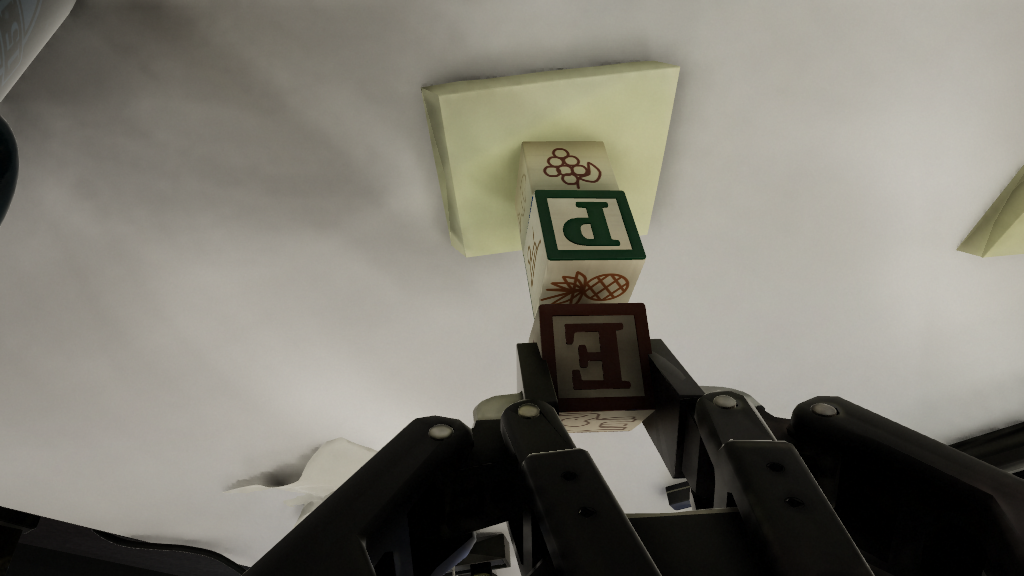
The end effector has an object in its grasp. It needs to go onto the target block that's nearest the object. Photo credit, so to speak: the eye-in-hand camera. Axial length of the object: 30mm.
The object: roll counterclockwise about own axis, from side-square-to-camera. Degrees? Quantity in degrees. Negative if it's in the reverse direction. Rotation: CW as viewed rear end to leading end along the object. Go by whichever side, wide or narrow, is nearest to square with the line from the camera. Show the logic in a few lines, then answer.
Across its leading end, its midline runs from x=532, y=323 to x=631, y=321
Square to the camera, that would run from x=532, y=326 to x=633, y=317
So it's rolled about 12° clockwise
So: -12
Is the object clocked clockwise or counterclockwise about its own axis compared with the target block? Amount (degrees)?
counterclockwise, 3°
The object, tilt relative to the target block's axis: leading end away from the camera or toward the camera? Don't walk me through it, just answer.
toward
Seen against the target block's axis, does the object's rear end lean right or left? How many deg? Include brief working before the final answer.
Leading end at x=582, y=322
20 mm back along its center line: x=589, y=388
If it were straight, that would be at x=596, y=381
The difference has a component of 8.8 px left
At about 3.62 px/mm, that's 8.8 / 3.62 = 2.4 mm
Its rear end leans asin(2.4 / 20) = 7° that way, so its leading end points right
So: left, 7°
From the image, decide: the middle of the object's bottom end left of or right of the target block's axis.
left
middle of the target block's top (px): x=587, y=291
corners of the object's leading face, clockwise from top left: x=538, y=303, x=645, y=302, x=620, y=338, x=528, y=339
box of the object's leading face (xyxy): [528, 302, 645, 339]
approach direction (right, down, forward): [-0.11, -0.77, 0.63]
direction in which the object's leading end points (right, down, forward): [-0.04, -0.91, 0.41]
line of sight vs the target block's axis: 53°
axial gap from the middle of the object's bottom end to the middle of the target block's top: 10.9 mm
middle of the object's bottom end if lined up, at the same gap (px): x=594, y=319
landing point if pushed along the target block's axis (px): x=576, y=293
